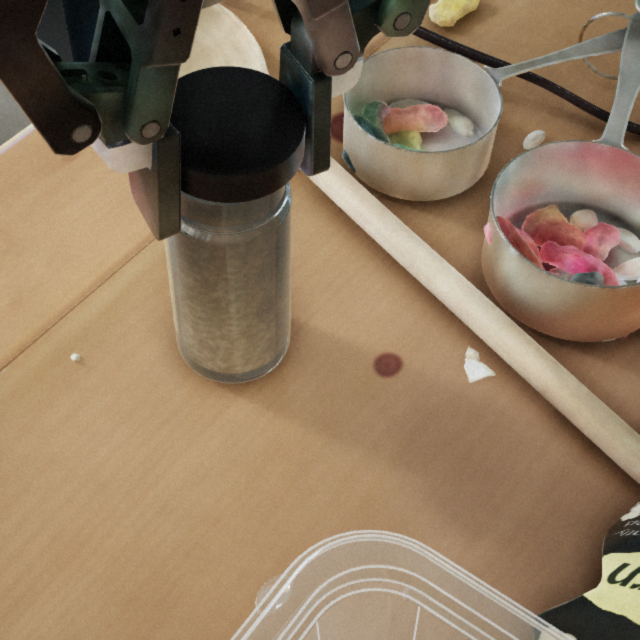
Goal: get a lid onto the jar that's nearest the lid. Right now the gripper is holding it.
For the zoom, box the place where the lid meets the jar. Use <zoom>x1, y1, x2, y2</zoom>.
<zoom>110, 50, 320, 260</zoom>
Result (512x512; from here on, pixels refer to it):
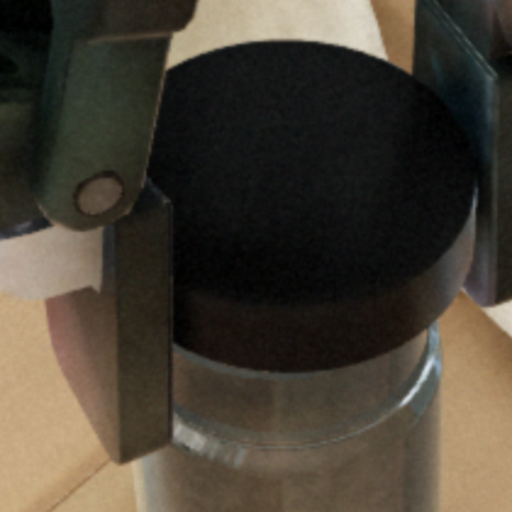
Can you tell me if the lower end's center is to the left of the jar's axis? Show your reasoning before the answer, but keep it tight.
Lower end at [288, 233], jar at [279, 270]
Gap along the axis ≈ 7.8 mm
Pushed straight on, it lands at [291, 282]
Its miss has a component of 11.5 px right
Scale that way ≈ 8.41 px/mm
Offset = 11.5 / 8.41 = 1.4 mm
Answer: No
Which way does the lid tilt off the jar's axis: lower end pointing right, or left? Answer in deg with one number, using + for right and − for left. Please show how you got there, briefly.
Lower end at [288, 233]
10 mm back along its center line: [288, 172]
If it were straight, that would be at [285, 169]
The difference has a component of 2.5 px right
At about 8.8 px/mm, that's 2.5 / 8.8 = 0.3 mm
Its back end leans asin(0.3 / 10) = 2° that way, so its lower end points left
Answer: -2
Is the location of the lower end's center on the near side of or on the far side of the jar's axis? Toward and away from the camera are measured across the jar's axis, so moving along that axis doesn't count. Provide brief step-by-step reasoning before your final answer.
Lower end at [288, 233], jar at [279, 270]
Gap along the axis ≈ 7.8 mm
Pushed straight on, it lands at [291, 282]
Its miss has a component of 11.7 px to the near side
Scale that way ≈ 5.92 px/mm
Offset = 11.7 / 5.92 = 2.0 mm
Answer: Near side
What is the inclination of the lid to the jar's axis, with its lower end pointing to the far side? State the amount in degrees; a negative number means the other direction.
3
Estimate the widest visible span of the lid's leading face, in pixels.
371
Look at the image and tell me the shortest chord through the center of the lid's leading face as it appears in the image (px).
271
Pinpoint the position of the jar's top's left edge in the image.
[128, 276]
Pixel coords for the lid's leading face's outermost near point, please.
[295, 375]
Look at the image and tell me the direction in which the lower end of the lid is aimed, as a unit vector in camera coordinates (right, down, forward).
[-0.06, 0.57, 0.82]
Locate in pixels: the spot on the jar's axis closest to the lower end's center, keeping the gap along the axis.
[276, 222]
